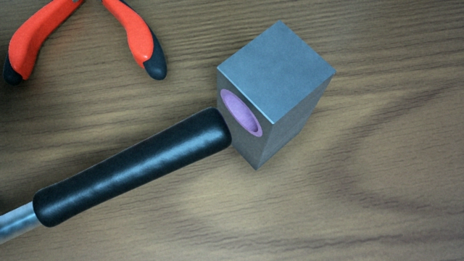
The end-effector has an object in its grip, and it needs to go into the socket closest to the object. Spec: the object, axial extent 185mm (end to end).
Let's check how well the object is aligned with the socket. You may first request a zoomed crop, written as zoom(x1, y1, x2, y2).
zoom(80, 51, 290, 261)
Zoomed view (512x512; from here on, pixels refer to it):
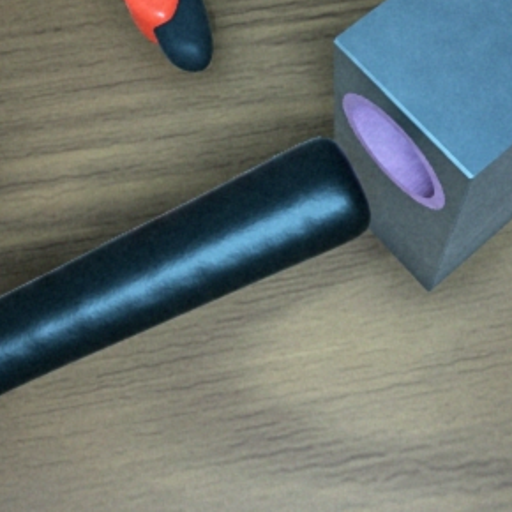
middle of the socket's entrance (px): (392, 151)
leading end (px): (357, 177)
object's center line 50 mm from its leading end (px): (92, 301)
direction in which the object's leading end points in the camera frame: [0.90, -0.42, 0.06]
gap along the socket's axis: 7.7 mm
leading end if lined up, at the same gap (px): (359, 178)
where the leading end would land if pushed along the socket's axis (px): (390, 151)
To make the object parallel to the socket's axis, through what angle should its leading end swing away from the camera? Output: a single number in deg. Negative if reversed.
12
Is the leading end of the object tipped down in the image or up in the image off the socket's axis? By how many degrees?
down, 14°
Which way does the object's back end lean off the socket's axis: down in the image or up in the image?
up
